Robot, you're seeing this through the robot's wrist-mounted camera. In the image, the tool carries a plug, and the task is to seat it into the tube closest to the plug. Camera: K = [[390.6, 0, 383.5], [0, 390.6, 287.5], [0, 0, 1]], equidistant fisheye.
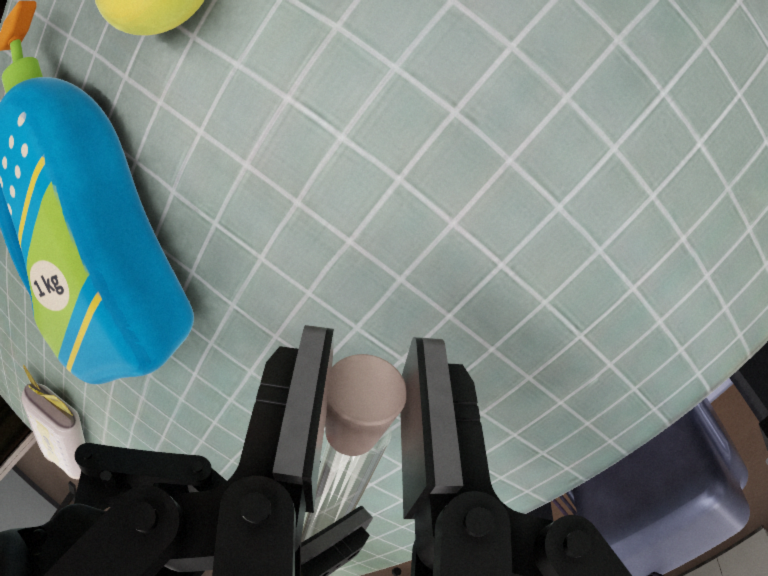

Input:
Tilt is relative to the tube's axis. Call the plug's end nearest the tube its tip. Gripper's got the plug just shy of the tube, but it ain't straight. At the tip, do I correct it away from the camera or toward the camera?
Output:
Toward
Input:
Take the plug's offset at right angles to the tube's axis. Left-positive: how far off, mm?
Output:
3 mm
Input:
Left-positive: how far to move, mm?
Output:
-3 mm
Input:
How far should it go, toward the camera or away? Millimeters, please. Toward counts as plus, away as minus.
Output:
-7 mm
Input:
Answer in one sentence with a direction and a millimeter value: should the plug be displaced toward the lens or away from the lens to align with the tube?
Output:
It should be displaced 7 mm away from the lens.
